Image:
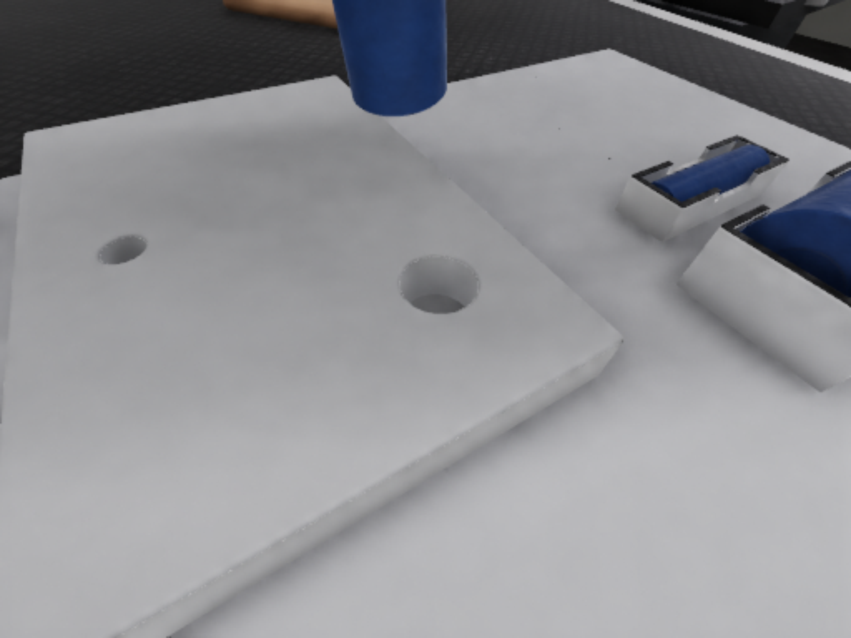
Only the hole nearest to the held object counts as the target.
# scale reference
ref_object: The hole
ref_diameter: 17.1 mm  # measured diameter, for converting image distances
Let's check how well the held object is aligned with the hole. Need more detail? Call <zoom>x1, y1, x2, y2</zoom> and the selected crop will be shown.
<zoom>170, 0, 660, 490</zoom>
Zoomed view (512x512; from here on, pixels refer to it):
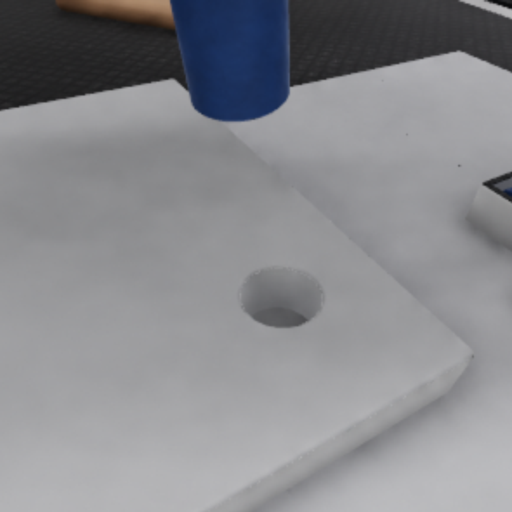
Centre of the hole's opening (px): (281, 293)
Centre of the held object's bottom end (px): (240, 97)
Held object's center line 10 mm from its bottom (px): (231, 20)
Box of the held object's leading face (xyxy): [191, 73, 289, 123]
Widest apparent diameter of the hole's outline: 83 px
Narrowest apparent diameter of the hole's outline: 60 px
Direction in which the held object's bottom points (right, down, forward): [0.06, 0.56, 0.83]
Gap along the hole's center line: 34.9 mm
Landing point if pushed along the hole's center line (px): (244, 265)
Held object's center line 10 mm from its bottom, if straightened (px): (238, 17)
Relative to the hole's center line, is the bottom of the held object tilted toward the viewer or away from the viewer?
Away
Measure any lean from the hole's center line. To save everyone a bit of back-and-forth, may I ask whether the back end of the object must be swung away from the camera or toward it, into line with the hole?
Away
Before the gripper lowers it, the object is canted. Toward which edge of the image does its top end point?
Left
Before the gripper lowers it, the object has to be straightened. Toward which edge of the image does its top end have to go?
Right
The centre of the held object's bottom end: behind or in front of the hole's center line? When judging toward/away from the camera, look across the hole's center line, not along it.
Behind
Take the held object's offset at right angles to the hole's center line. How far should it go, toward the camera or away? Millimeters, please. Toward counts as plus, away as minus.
+8.4 mm
